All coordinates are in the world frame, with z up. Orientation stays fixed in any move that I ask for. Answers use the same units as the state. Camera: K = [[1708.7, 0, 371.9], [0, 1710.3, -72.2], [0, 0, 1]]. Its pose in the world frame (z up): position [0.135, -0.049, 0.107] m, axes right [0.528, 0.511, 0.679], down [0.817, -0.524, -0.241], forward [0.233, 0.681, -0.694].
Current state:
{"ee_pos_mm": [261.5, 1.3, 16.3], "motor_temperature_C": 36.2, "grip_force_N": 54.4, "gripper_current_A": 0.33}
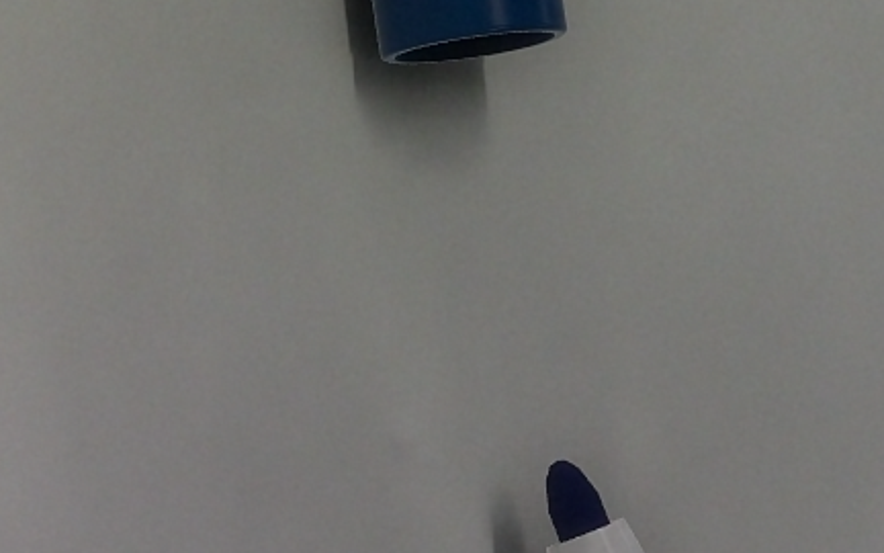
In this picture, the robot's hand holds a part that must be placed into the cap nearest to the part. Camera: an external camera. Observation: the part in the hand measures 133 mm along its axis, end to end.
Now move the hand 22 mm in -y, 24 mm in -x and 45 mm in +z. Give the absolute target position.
[237.5, -20.7, 61.3]
